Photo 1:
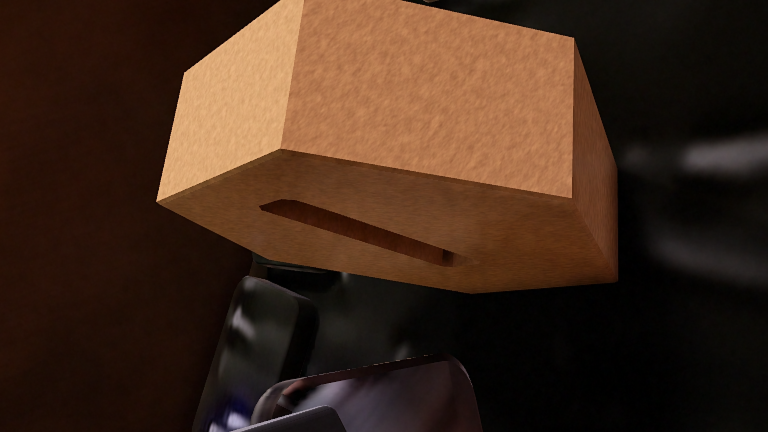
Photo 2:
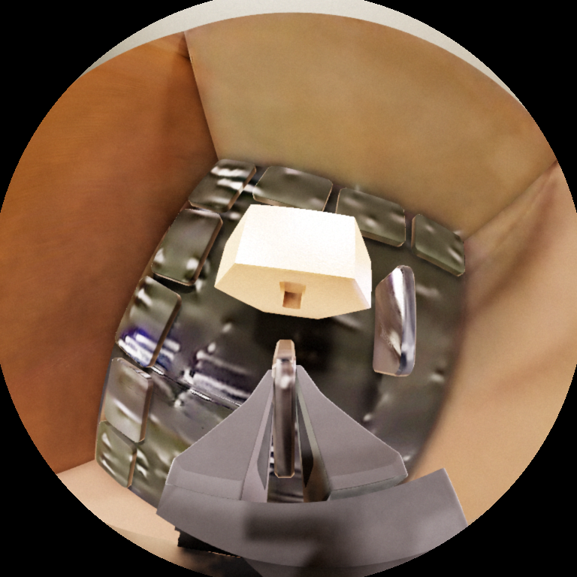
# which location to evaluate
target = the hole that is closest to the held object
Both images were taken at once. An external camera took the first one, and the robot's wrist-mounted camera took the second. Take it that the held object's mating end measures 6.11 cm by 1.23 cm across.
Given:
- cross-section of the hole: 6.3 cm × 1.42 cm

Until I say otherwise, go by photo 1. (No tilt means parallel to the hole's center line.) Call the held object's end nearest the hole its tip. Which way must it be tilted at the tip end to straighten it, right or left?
right
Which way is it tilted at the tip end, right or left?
left
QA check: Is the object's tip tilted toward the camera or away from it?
The tip is tilted 3.4° toward the camera.
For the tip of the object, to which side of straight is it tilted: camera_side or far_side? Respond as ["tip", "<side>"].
["tip", "camera_side"]
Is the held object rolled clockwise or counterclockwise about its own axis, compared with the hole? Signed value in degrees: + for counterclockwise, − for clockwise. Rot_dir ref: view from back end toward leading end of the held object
-0.9
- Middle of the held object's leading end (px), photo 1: (367, 365)
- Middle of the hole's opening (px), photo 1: (380, 238)
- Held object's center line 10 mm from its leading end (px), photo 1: (374, 409)
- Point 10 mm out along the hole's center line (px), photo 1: (375, 278)
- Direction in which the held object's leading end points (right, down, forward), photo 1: [-0.18, -0.96, 0.22]
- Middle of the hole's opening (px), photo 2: (292, 298)
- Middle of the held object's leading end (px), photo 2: (285, 346)
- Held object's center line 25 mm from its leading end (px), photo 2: (285, 383)
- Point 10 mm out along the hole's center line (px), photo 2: (289, 313)
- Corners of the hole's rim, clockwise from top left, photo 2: (279, 280), (307, 284), (300, 309), (282, 307)
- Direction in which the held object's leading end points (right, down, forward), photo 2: [0.00, -1.00, 0.05]
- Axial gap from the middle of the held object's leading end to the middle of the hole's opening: 30.5 mm
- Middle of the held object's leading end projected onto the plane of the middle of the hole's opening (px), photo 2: (291, 298)
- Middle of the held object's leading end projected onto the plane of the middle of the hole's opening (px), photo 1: (380, 238)
